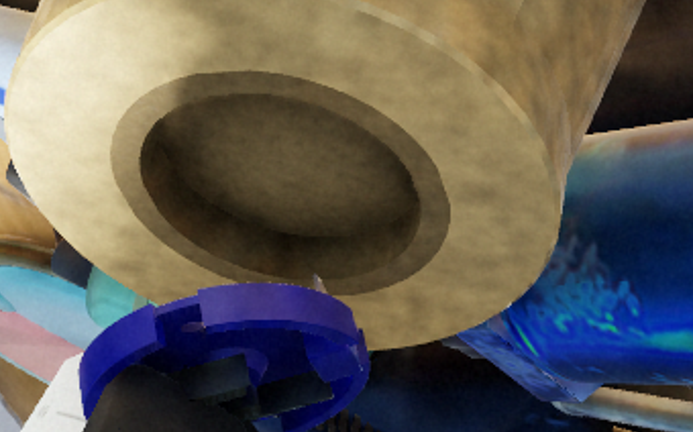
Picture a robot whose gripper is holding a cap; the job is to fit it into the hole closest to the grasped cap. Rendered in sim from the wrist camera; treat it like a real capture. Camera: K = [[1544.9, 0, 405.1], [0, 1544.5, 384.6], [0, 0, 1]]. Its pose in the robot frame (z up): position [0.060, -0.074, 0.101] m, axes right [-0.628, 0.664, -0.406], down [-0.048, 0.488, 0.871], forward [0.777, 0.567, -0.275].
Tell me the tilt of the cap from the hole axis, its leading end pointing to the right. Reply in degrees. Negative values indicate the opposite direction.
-22
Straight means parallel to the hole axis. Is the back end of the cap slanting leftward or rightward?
It slants rightward.
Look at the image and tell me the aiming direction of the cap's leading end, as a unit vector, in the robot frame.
[0.51, -0.32, -0.80]
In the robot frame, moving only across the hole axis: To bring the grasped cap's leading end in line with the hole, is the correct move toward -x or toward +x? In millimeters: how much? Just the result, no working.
0 mm
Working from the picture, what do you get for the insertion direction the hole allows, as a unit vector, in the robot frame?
[0.35, 0.00, -0.94]
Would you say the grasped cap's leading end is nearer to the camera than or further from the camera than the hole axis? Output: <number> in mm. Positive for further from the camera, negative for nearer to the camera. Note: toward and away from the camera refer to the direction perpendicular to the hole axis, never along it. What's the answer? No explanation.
-2
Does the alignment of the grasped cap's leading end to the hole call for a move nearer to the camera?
No
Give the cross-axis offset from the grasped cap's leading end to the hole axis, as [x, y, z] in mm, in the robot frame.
[-0.3, 3.6, -0.1]
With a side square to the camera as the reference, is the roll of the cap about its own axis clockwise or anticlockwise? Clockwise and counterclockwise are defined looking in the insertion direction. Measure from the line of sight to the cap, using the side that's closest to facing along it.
Anticlockwise
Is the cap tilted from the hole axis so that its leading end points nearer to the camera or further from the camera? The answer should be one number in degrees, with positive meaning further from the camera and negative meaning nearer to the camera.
-1
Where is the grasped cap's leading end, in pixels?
(214, 313)
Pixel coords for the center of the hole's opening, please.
(279, 193)
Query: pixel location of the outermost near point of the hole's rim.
(306, 101)
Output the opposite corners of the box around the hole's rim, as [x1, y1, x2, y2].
[139, 93, 420, 280]
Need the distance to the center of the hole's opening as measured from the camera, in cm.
16.2 cm
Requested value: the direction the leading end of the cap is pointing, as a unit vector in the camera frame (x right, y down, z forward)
[-0.21, -0.88, 0.43]
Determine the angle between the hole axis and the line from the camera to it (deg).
52
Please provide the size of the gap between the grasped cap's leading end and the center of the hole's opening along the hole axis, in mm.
17
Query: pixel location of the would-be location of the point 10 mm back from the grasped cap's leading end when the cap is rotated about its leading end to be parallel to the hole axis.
(190, 399)
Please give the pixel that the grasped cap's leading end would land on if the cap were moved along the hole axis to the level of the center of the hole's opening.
(253, 175)
